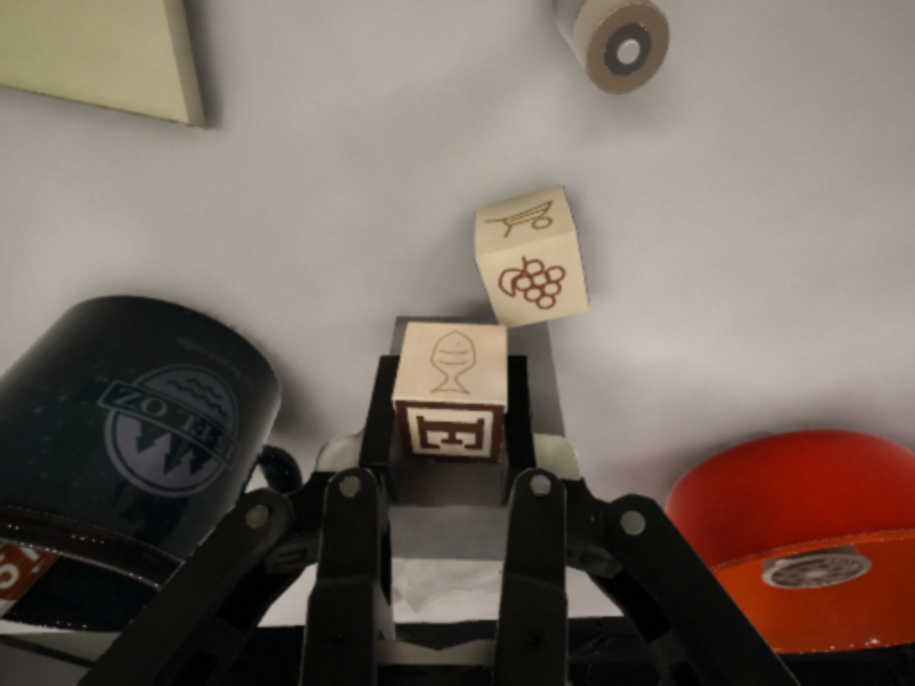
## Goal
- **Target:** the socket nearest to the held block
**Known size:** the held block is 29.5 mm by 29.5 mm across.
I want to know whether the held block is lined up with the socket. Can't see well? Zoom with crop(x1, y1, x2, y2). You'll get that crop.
crop(290, 270, 540, 520)
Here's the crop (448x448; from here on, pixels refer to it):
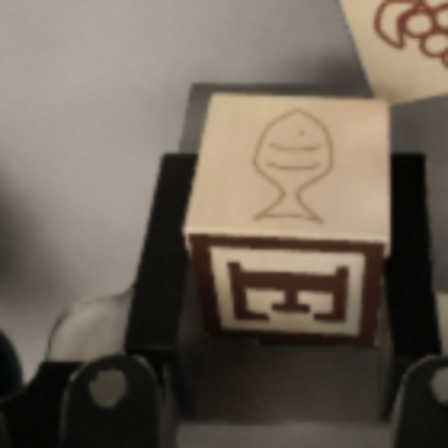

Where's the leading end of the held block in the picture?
(296, 270)

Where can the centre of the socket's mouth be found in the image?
(341, 270)

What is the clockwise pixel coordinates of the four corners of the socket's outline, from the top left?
(260, 203), (422, 204), (435, 348), (247, 345)

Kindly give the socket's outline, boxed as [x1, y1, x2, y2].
[247, 203, 435, 348]

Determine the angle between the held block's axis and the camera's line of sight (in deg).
35

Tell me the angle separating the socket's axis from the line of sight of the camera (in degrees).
36

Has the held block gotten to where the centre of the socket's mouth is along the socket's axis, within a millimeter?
Yes

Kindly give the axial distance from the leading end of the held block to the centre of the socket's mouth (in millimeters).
0.7

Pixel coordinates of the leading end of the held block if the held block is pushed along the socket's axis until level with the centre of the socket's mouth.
(296, 272)

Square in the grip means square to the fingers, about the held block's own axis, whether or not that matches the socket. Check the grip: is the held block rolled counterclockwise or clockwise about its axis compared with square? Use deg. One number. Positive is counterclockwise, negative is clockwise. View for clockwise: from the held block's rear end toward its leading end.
-2

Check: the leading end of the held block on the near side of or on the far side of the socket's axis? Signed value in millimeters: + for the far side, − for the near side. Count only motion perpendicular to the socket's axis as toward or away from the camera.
-0.5

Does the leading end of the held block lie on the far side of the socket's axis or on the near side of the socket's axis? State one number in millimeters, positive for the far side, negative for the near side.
-0.5

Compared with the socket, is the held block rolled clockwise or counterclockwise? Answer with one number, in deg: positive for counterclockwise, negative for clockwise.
-2
